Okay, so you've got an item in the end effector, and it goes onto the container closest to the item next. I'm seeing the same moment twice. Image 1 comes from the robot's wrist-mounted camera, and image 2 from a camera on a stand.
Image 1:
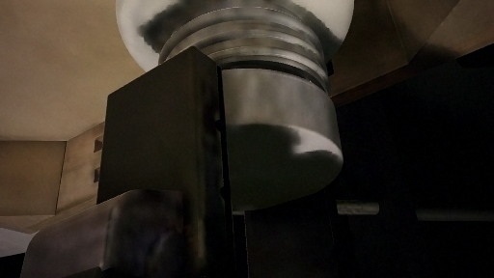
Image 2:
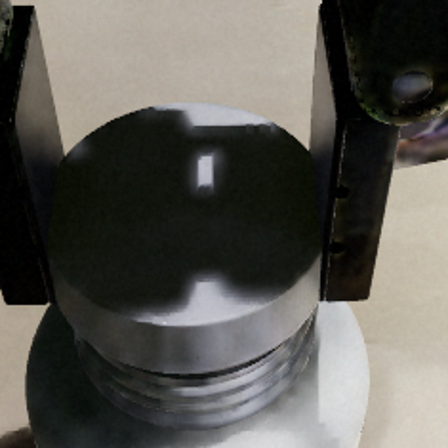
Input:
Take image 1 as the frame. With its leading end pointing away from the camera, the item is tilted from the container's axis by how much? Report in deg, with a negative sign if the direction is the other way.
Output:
-0.9
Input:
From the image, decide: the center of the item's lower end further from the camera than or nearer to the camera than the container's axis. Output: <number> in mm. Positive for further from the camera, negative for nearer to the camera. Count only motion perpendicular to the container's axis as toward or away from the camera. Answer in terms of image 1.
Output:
1.7
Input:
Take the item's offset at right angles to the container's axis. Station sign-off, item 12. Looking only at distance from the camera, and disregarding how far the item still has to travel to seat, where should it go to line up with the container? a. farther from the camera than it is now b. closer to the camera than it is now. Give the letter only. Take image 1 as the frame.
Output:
b
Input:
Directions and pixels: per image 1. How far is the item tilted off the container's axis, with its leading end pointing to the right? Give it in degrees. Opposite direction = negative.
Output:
0.8
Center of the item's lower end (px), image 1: [240, 128]
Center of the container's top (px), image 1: [246, 113]
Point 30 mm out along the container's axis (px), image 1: [260, 255]
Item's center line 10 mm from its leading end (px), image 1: [243, 170]
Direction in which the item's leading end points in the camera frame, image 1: [-0.07, -0.87, 0.49]
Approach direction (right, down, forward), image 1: [-0.08, -0.86, 0.51]
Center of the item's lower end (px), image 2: [189, 252]
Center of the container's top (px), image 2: [194, 274]
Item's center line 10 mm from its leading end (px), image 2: [186, 207]
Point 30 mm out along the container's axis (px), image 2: [187, 131]
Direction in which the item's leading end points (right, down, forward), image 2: [-0.01, 0.67, 0.74]
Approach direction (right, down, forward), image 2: [-0.01, 0.66, 0.75]
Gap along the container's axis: 2.3 mm
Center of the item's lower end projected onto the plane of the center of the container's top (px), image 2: [190, 261]
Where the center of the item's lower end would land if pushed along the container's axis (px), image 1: [239, 118]
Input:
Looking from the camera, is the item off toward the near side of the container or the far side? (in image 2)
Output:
Far side
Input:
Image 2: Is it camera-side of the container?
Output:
No.
